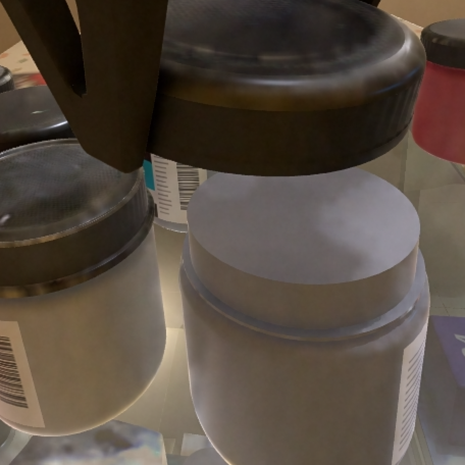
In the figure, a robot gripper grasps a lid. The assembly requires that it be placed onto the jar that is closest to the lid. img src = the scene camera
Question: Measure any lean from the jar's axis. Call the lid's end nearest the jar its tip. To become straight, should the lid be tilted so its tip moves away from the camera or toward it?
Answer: It should be tilted so its tip moves toward the camera.
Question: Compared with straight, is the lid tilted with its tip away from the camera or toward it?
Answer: It's tilted with its tip away from the camera.
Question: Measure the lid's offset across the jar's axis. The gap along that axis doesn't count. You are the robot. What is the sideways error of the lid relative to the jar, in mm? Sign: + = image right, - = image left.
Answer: -12.5 mm
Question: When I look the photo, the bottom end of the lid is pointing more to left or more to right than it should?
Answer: left
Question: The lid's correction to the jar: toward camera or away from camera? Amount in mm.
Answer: Away from camera, 16.6 mm.
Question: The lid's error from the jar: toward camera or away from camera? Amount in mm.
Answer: Toward camera, 16.6 mm.
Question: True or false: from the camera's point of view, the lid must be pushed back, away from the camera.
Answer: True
